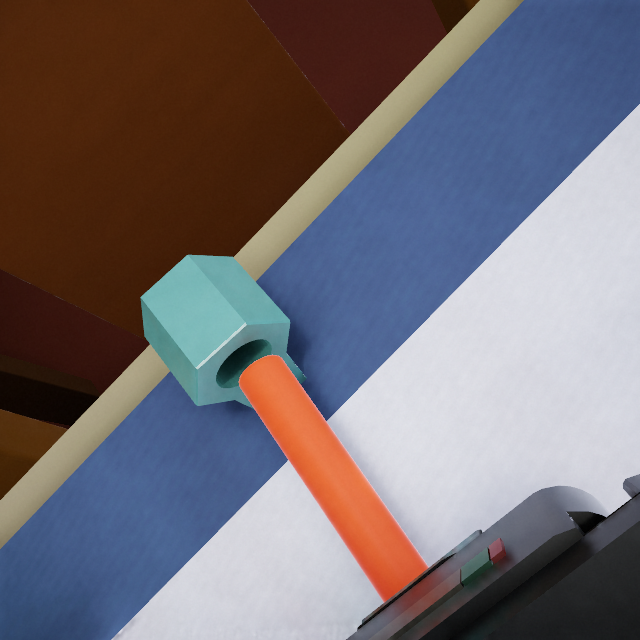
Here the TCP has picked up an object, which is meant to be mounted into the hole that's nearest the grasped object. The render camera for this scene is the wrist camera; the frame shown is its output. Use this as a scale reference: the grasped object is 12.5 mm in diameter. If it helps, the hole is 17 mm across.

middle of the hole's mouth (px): [244, 364]
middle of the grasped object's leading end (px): [259, 369]
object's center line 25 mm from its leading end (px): [314, 450]
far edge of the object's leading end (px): [265, 377]
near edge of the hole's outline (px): [233, 351]
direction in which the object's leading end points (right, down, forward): [-0.55, -0.72, 0.42]
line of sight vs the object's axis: 65°
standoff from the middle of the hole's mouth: 5.8 mm
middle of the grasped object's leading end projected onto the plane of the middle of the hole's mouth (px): [245, 354]
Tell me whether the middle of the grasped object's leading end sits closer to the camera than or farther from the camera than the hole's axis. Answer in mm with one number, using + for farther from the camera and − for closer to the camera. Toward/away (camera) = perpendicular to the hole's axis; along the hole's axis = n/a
-3.6
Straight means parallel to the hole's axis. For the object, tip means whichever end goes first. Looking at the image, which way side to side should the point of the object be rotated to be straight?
Left
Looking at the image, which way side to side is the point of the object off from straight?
Right
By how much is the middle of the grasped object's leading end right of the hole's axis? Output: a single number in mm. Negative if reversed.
1.9
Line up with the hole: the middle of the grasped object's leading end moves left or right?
left
